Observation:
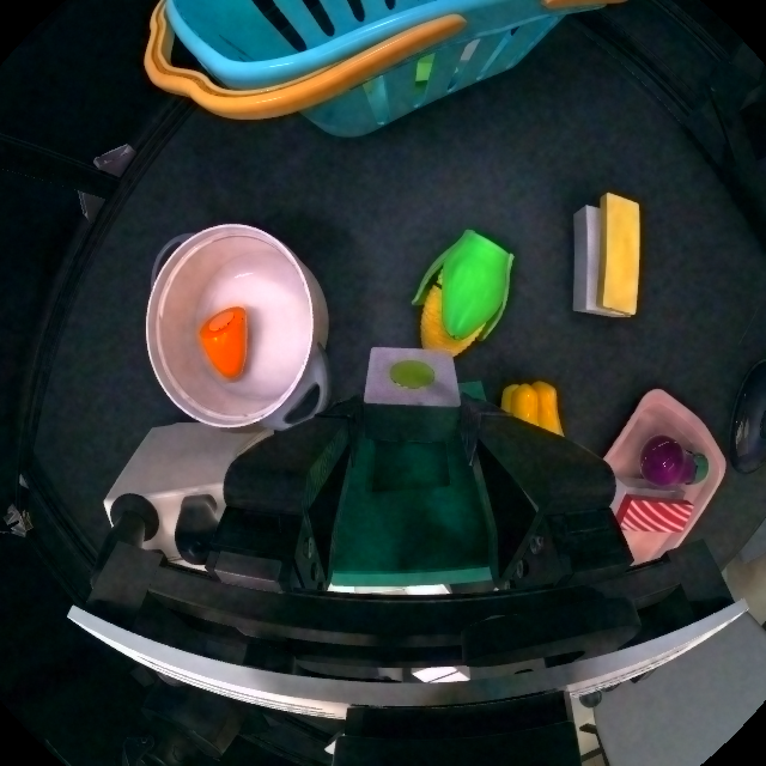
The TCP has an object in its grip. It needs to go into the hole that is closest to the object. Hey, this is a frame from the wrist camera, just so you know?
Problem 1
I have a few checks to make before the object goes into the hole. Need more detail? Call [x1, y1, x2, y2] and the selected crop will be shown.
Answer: [340, 350, 540, 550]
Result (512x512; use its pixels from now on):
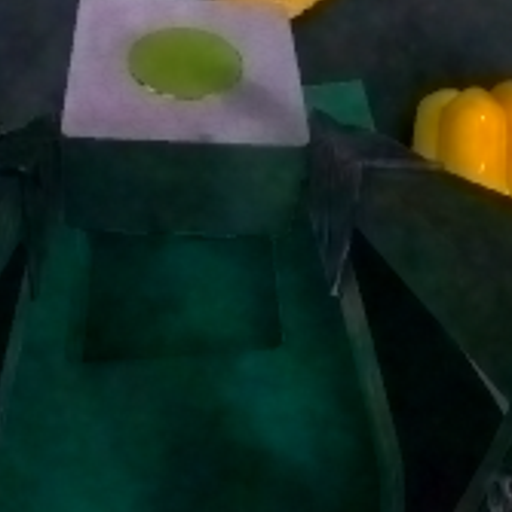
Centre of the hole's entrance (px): (172, 272)
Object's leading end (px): (177, 156)
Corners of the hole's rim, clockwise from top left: (79, 207), (268, 189), (284, 347), (62, 363)
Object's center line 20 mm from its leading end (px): (184, 67)
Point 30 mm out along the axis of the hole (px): (148, 151)
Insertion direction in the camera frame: [0.18, 0.79, 0.59]
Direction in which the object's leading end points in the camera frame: [-0.01, 0.77, 0.64]
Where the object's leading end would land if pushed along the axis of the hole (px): (190, 227)
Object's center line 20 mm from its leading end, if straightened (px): (161, 65)

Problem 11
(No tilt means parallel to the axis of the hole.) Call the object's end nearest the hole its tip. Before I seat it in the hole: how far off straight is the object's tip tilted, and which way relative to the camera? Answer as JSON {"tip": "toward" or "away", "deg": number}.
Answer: {"tip": "away", "deg": 3.9}

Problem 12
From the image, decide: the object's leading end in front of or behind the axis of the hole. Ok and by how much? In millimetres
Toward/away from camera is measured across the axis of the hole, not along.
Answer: Behind, 10.2 mm

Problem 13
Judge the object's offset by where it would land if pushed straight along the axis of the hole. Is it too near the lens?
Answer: No
